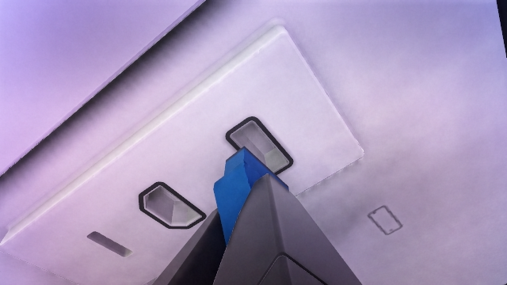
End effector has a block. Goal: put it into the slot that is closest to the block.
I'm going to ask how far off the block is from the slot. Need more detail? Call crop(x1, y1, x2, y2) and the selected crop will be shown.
crop(190, 100, 320, 230)
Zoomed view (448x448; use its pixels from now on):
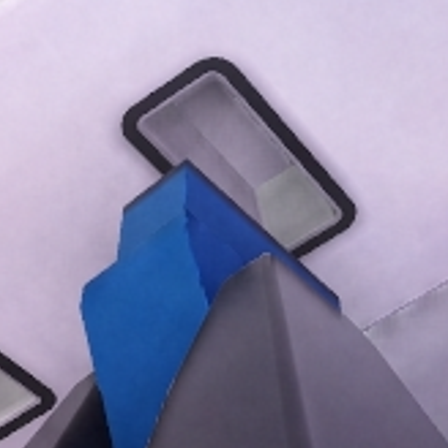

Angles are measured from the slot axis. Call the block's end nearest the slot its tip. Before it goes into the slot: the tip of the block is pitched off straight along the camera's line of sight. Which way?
Away from the lens

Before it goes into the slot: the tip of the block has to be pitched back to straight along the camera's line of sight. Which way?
Toward the lens

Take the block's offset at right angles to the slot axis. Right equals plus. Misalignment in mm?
-2 mm

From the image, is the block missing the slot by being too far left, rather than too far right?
Yes

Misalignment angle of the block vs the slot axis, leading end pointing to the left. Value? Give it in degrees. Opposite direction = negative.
-6

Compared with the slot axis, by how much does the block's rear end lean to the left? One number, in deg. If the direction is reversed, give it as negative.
6

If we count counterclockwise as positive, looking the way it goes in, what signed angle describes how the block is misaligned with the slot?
6°

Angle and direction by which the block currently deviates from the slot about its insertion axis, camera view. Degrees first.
6° counterclockwise

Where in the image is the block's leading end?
[234, 254]

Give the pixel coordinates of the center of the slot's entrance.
[244, 172]

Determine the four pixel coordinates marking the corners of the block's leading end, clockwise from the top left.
[122, 207], [186, 157], [340, 297], [276, 339]

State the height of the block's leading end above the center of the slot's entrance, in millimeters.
10 mm

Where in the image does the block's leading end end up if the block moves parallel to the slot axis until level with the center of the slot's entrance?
[219, 179]
